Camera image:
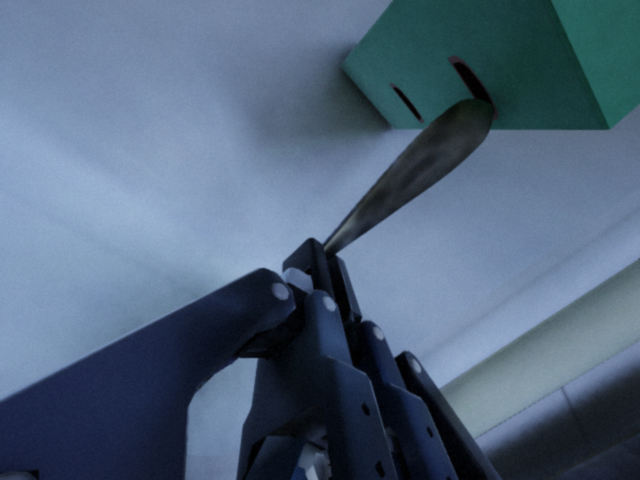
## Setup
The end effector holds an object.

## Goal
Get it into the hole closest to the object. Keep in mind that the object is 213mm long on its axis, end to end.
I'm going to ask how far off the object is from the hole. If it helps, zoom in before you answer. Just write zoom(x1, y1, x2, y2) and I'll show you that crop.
zoom(350, 40, 580, 270)
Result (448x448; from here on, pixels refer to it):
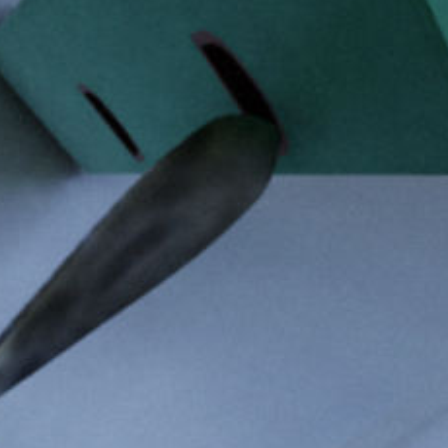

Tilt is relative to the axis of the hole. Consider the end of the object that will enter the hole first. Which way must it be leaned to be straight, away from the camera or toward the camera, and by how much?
Away from the camera, 4°

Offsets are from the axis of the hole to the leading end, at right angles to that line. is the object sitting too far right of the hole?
yes

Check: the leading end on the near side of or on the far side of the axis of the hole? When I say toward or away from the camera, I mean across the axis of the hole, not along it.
Near side

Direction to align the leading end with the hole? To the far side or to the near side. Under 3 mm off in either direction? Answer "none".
none

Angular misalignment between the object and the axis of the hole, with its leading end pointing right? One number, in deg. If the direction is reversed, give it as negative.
+5
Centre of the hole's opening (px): [247, 95]
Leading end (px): [274, 127]
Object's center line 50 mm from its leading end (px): [66, 309]
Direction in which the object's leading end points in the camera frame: [0.71, -0.64, -0.30]
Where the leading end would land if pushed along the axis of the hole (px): [283, 118]
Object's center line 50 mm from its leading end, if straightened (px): [80, 322]
